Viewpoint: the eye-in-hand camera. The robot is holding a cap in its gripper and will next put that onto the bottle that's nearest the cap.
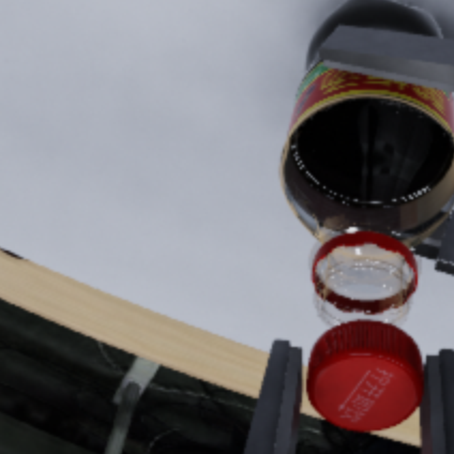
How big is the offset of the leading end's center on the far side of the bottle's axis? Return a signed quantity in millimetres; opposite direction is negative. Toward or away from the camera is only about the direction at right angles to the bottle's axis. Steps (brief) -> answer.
Leading end at (365, 363), bottle at (362, 311)
Gap along the axis ≈ 13.1 mm
Pushed straight on, it lands at (368, 324)
Its miss has a component of 12.9 px away from the camera
Scale that way ≈ 2.27 px/mm
Offset = 12.9 / 2.27 = 5.7 mm
=> 5.7

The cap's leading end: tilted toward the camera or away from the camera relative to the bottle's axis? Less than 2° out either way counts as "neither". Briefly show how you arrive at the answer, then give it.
Leading end at (365, 363)
10 mm back along its center line: (364, 388)
If it were straight, that would be at (364, 395)
The difference has a component of 5.3 px toward the camera
At about 2.07 px/mm, that's 5.3 / 2.07 = 2.6 mm
Its rear end leans asin(2.6 / 10) = 15° that way, so its leading end points away from the camera
=> away
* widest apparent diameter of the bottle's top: 93 px
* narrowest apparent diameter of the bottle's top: 58 px
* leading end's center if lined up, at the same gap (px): (360, 350)
